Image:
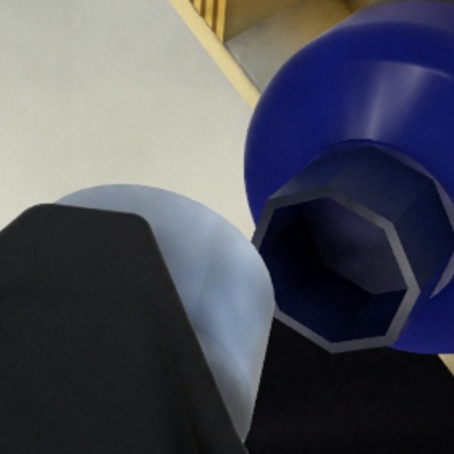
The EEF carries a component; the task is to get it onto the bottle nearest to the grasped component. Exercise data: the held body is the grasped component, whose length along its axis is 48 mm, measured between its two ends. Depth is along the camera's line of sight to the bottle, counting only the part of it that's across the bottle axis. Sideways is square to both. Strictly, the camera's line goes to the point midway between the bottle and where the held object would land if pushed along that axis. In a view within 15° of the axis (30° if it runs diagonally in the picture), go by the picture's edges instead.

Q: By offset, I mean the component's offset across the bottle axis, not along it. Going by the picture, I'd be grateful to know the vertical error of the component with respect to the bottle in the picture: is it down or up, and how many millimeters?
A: Up, 13.5 mm

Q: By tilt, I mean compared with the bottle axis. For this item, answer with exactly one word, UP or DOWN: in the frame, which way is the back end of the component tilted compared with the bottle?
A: DOWN

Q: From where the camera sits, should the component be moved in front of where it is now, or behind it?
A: in front

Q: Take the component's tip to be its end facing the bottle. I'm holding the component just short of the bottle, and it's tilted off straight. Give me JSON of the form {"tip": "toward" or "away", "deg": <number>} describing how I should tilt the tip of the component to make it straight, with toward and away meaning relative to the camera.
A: {"tip": "toward", "deg": 3}

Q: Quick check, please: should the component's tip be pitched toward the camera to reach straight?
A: Yes
